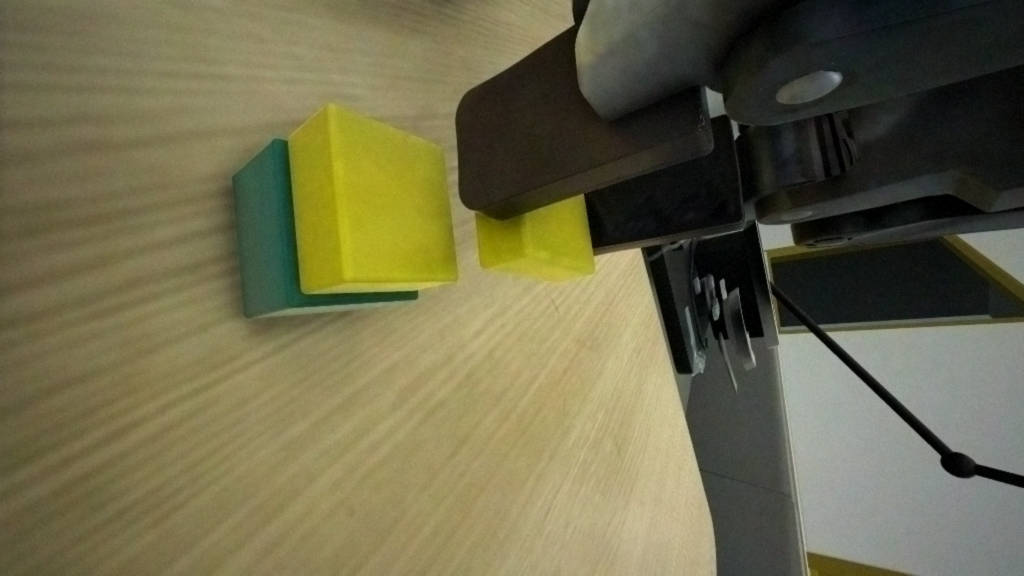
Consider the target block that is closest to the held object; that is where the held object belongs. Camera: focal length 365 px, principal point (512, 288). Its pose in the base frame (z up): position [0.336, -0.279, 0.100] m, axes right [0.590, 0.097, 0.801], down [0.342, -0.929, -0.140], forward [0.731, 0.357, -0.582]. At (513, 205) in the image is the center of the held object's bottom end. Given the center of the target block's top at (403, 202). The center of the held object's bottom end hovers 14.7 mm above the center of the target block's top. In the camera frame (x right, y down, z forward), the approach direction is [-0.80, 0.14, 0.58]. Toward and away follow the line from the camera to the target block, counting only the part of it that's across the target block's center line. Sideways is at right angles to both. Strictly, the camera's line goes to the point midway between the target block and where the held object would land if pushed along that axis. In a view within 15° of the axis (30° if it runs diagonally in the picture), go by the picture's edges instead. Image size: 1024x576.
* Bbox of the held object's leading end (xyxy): [462, 109, 555, 284]
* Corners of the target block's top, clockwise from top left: (327, 97), (445, 145), (461, 281), (344, 282)
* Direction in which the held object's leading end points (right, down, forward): [-0.80, 0.20, 0.57]
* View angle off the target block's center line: 43°
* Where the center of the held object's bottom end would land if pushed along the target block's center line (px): (464, 222)
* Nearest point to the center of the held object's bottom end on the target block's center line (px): (455, 180)
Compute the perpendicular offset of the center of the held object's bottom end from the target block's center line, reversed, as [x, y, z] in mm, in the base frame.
[-16.9, -4.7, 0.0]
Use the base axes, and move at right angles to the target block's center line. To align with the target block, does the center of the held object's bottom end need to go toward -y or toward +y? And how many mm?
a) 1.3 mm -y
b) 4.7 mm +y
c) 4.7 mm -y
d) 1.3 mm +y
c
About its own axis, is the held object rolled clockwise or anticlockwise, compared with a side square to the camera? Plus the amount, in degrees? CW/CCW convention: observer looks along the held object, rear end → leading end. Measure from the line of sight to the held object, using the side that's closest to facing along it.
Clockwise, 27°
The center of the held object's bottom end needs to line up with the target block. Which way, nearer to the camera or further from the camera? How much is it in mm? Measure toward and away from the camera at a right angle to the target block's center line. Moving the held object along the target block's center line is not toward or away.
Nearer, 15.4 mm
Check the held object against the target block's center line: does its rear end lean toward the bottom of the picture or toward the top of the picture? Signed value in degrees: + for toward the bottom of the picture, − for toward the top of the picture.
-3
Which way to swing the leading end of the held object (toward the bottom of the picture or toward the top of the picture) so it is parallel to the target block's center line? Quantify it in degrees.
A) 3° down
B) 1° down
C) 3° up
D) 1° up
C
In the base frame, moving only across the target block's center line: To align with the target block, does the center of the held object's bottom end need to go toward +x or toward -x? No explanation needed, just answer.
-x
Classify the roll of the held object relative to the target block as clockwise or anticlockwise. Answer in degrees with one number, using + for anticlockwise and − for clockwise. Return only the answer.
-6
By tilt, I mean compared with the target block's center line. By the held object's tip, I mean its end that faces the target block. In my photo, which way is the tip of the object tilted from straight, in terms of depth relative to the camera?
Toward the camera
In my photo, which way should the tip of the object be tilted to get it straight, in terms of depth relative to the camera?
Away from the camera
